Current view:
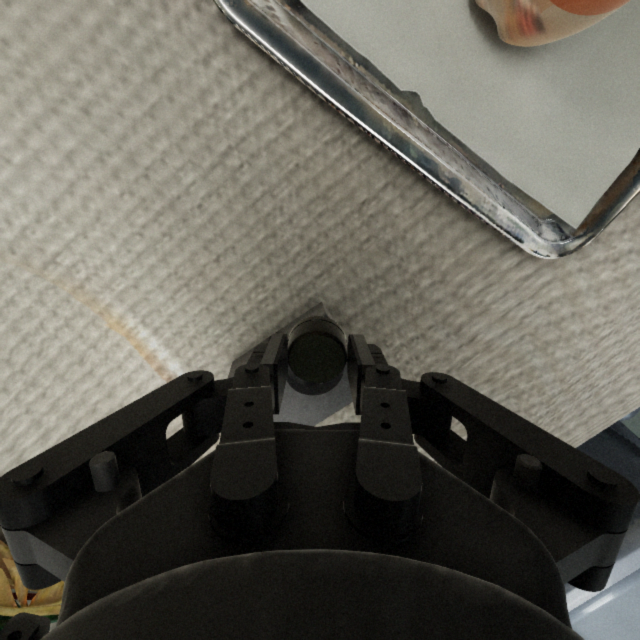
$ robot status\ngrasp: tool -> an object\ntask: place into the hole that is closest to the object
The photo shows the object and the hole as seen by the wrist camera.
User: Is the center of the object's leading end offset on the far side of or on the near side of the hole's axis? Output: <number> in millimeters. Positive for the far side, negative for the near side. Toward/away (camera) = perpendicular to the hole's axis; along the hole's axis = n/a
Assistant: -21.6

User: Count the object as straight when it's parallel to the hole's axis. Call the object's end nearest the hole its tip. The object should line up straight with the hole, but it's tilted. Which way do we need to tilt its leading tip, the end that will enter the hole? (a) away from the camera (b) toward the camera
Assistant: a

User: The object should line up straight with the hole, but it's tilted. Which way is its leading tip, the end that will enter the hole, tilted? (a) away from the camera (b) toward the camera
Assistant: b
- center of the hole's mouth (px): (314,369)
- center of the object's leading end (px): (317,341)
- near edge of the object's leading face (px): (311,315)
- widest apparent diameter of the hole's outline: 60 px
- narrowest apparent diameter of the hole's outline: 53 px
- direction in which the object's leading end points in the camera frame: [0.01, -0.43, 0.90]
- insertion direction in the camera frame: [-0.11, -0.34, 0.93]
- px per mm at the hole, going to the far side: 1.5
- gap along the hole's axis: 9.3 mm
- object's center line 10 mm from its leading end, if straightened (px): (319,349)
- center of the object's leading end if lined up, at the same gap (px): (315,377)
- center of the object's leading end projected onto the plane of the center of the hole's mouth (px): (315,335)
